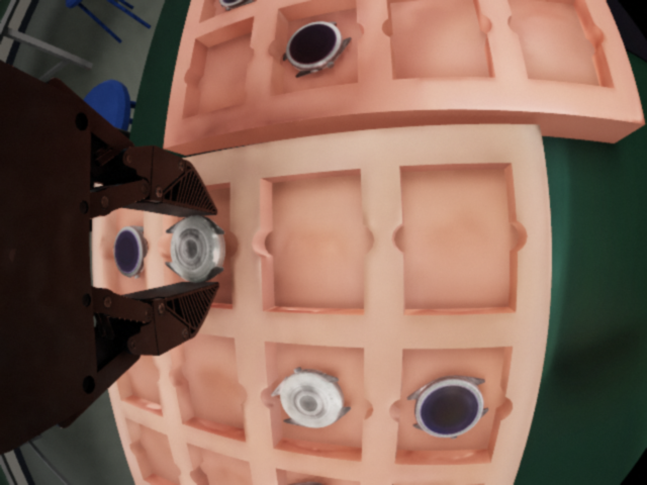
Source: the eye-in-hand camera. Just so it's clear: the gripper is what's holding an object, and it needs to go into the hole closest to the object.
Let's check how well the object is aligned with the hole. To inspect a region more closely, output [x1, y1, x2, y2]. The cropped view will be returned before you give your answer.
[70, 110, 320, 360]
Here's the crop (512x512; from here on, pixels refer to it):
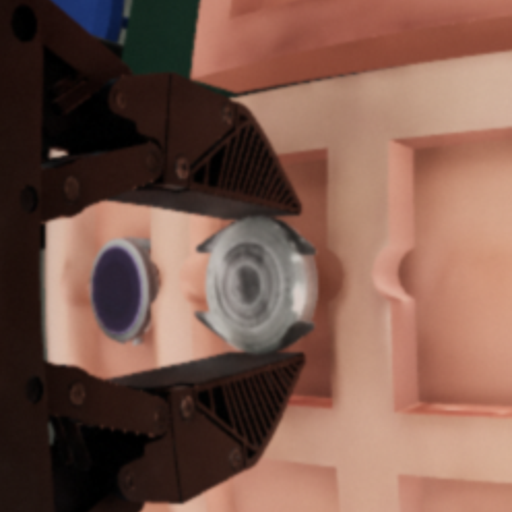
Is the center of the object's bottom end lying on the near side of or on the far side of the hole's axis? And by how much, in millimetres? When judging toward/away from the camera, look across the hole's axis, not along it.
8 mm to the near side
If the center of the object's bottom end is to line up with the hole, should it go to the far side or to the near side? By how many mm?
8 mm to the far side
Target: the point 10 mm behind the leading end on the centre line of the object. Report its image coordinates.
[246, 285]
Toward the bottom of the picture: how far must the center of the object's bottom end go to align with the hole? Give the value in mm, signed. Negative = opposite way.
-2
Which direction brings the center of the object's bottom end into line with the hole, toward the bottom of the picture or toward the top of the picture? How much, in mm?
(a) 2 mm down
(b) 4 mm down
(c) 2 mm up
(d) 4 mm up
c
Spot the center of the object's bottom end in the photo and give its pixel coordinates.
[267, 284]
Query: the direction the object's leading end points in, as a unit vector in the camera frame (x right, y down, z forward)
[0.30, 0.00, 0.95]
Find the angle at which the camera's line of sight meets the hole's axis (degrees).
40
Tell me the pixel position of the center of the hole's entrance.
[254, 280]
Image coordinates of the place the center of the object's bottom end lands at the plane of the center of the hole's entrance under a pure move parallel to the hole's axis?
[273, 284]
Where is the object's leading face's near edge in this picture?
[320, 283]
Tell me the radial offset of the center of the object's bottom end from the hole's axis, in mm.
8
